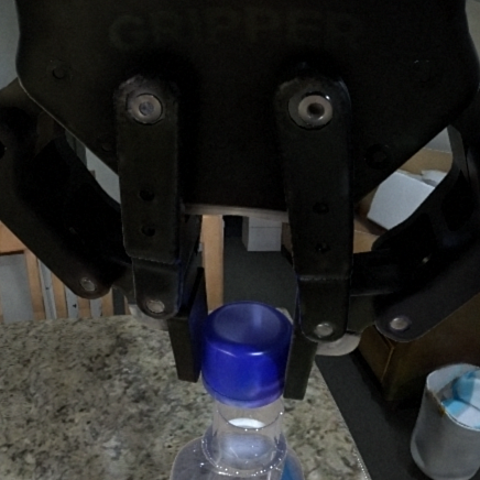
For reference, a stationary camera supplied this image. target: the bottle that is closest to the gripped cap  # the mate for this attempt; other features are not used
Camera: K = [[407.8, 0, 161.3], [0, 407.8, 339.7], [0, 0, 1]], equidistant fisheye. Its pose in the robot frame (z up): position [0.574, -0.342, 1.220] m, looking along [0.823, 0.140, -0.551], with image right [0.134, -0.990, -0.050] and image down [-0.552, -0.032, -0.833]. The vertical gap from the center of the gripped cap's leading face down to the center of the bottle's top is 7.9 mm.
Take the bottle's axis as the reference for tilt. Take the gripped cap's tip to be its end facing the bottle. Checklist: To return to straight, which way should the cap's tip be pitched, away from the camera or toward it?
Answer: The tip should be pitched 5.7° toward the camera.

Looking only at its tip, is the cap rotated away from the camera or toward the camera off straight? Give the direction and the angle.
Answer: Away from the camera, 5.7°
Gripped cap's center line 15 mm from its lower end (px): (247, 344)

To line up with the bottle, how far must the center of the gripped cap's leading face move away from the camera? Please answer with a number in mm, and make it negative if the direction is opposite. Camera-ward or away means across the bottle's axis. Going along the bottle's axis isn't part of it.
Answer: -7

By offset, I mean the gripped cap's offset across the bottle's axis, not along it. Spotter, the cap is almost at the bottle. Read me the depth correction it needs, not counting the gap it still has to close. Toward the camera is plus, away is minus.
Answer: +7 mm

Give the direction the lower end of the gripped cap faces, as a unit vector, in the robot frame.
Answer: [0.10, -0.01, -1.00]

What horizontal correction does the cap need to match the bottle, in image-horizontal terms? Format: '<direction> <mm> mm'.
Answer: right 3 mm

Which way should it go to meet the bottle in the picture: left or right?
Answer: Right
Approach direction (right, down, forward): [0.05, 0.83, 0.55]
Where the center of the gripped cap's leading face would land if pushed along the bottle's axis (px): (243, 393)
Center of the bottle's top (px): (249, 406)

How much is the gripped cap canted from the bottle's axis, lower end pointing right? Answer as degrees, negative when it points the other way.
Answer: +0.3
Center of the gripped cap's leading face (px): (244, 376)

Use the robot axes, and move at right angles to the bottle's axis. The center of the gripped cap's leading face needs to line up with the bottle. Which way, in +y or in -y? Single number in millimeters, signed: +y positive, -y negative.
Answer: -2
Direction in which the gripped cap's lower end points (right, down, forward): [0.08, 0.77, 0.63]
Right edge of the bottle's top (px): (284, 409)

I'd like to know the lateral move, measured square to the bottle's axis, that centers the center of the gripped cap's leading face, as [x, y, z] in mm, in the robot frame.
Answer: [-6.7, -2.1, 0.0]

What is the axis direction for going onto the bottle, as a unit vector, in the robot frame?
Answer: [0.00, 0.00, -1.00]
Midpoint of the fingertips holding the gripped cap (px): (246, 368)
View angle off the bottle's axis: 47.5 degrees
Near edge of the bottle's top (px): (246, 432)
